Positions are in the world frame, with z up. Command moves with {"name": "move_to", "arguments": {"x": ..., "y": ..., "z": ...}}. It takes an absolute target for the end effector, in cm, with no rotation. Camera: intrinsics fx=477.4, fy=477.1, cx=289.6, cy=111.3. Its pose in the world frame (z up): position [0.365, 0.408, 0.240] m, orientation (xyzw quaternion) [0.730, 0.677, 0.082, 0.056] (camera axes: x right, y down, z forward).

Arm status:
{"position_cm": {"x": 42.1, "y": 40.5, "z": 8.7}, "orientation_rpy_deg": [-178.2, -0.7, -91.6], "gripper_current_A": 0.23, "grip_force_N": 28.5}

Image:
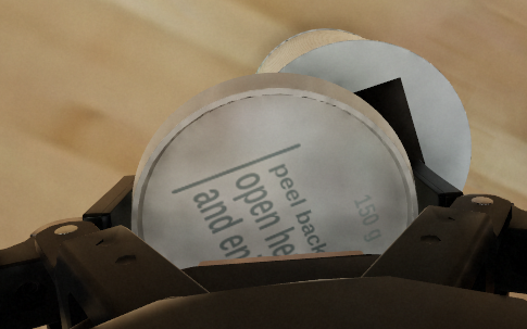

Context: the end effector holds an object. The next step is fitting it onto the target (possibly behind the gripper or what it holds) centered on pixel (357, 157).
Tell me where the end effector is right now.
{"x": 42.1, "y": 40.5, "z": 8.7}
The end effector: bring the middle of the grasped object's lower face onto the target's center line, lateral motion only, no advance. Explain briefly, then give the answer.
Now at {"x": 42.1, "y": 40.5, "z": 8.7}
Move by {"x": -0.7, "y": 2.7, "z": 0.0}
x: 42.1 - 0.7 = 41.4
y: 40.5 + 2.7 = 43.2
z: 8.7 + 0.0 = 8.7
Answer: {"name": "move_to", "arguments": {"x": 41.4, "y": 43.2, "z": 8.7}}
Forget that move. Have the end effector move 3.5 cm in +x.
{"name": "move_to", "arguments": {"x": 45.6, "y": 40.5, "z": 8.7}}
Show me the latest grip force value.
28.5 N
